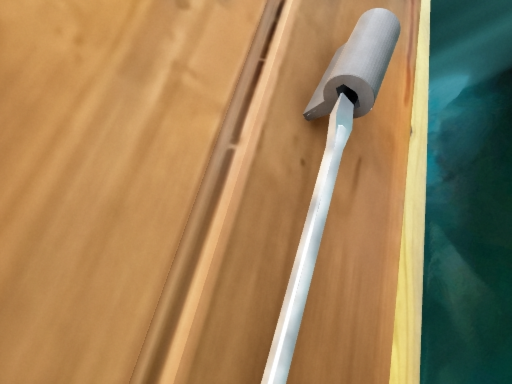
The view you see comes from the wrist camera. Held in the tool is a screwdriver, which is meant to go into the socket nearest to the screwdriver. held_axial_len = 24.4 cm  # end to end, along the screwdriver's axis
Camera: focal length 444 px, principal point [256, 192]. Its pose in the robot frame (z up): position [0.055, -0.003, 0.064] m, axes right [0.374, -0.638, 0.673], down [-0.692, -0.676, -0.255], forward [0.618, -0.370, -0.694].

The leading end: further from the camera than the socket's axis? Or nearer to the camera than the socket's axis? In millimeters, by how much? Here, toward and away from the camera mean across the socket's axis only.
0.7 mm nearer

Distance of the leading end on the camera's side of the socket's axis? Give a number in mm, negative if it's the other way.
0.7

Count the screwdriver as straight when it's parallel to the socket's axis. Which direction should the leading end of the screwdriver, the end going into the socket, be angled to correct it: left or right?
right

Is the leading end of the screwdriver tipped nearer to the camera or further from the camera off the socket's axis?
Nearer

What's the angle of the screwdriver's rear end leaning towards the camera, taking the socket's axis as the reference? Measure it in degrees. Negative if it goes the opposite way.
-7

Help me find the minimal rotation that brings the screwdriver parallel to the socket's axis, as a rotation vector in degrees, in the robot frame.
[0, 2, -9]
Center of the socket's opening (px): [348, 97]
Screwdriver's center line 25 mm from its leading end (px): [334, 149]
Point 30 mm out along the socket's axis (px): [326, 147]
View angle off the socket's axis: 36°
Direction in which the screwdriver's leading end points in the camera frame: [0.29, -0.80, 0.53]
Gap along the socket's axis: 2.1 mm
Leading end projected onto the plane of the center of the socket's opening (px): [348, 96]
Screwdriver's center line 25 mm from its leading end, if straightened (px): [328, 140]
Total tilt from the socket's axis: 9°
